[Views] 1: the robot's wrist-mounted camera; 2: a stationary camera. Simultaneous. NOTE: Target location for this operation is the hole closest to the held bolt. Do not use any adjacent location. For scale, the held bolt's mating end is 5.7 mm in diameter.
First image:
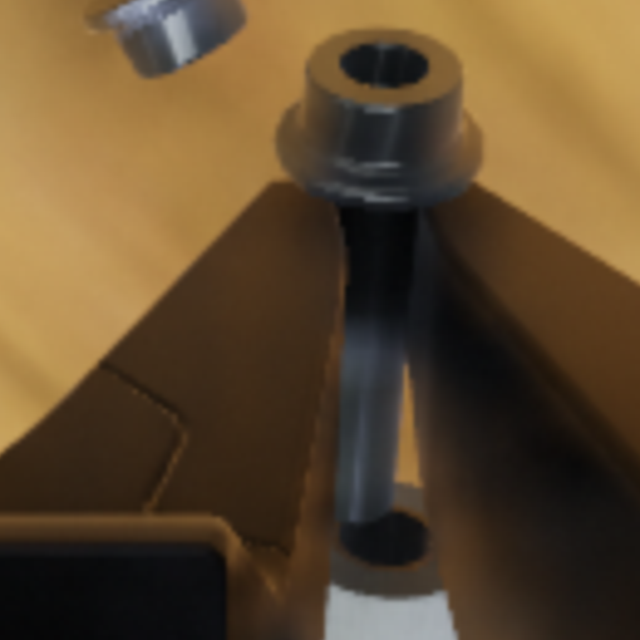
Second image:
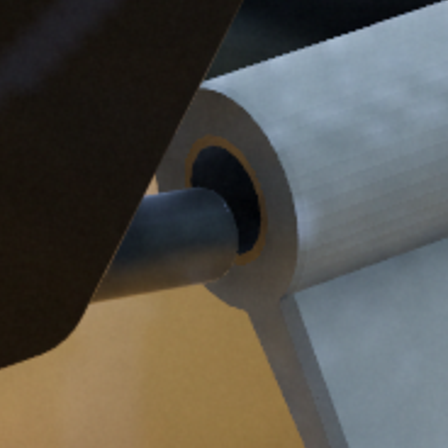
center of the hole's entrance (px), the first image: (385, 536)
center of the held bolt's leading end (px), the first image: (354, 497)
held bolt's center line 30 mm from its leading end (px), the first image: (378, 153)
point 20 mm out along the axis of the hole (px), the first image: (406, 296)
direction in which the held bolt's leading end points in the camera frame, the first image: [0.00, 0.82, 0.58]
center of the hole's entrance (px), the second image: (225, 200)
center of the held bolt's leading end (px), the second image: (210, 233)
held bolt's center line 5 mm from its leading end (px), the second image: (146, 244)
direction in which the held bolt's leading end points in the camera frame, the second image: [0.77, -0.14, 0.63]
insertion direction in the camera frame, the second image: [0.79, -0.29, 0.54]
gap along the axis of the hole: 0.31 cm
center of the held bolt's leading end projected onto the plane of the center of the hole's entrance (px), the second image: (250, 219)
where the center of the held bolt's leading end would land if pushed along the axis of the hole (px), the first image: (351, 532)
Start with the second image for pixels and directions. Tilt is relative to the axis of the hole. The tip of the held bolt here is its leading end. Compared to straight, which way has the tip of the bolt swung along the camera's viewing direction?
Away from the camera
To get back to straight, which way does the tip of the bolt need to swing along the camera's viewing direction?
Toward the camera
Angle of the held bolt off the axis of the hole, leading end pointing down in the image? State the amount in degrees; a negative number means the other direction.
+7
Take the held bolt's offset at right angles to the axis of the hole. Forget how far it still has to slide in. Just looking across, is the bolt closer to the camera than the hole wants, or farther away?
closer
